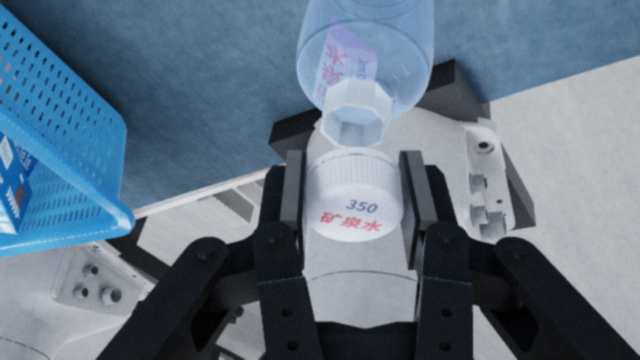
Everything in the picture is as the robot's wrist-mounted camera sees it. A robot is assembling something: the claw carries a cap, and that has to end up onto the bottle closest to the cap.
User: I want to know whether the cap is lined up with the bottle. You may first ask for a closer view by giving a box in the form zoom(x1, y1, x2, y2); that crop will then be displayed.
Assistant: zoom(260, 50, 480, 270)
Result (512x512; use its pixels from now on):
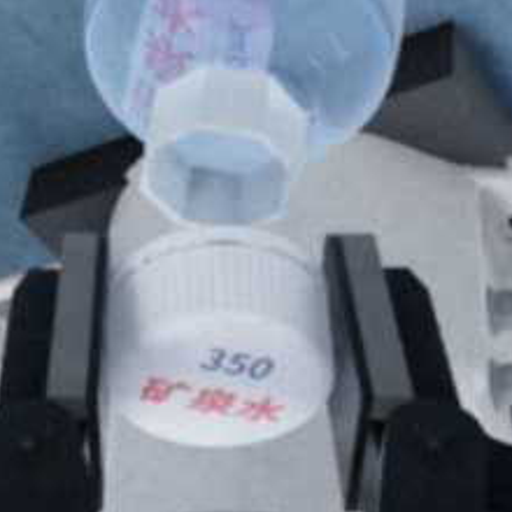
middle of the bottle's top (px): [219, 181]
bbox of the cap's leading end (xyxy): [108, 223, 325, 362]
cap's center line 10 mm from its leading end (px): [219, 350]
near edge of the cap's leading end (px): [227, 223]
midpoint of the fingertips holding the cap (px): [217, 305]
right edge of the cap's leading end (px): [325, 301]
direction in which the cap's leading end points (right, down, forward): [0.00, -0.78, 0.63]
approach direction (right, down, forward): [0.14, -0.80, 0.58]
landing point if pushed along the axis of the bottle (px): [233, 173]
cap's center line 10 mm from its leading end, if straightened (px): [209, 352]

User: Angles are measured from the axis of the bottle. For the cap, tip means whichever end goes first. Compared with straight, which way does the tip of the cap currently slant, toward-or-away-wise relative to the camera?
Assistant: Away from the camera

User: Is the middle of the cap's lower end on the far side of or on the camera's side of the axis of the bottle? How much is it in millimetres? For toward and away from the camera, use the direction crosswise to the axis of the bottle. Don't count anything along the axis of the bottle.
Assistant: 2.4 mm to the camera's side

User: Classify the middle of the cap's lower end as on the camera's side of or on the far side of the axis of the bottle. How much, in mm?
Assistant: 2.4 mm to the camera's side

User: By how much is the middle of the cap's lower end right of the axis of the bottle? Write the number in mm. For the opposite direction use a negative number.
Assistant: 2.2

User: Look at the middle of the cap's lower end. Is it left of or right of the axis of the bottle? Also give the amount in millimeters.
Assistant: 2.2 mm right
